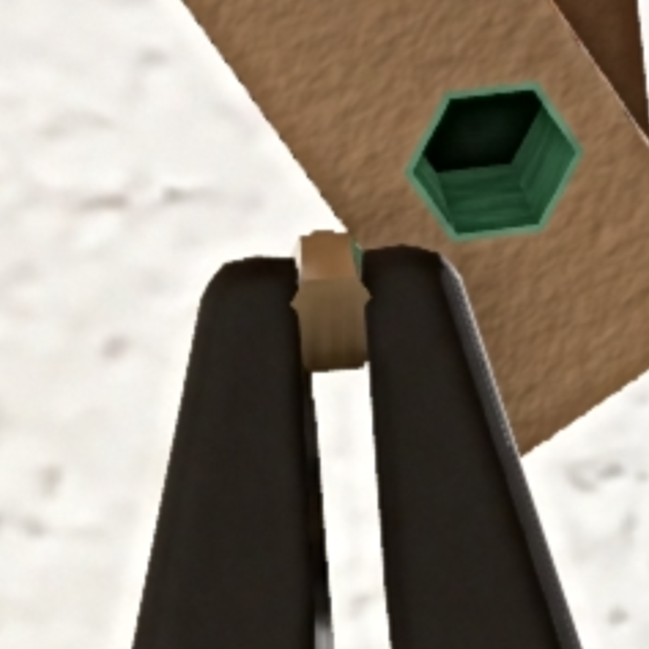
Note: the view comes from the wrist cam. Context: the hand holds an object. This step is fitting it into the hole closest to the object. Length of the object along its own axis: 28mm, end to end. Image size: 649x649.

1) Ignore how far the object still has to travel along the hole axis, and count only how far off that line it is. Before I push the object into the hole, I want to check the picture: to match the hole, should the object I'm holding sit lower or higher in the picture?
higher
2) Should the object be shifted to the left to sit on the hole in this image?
No
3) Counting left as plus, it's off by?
8.5 mm
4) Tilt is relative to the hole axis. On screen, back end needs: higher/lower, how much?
Lower, 7.5°
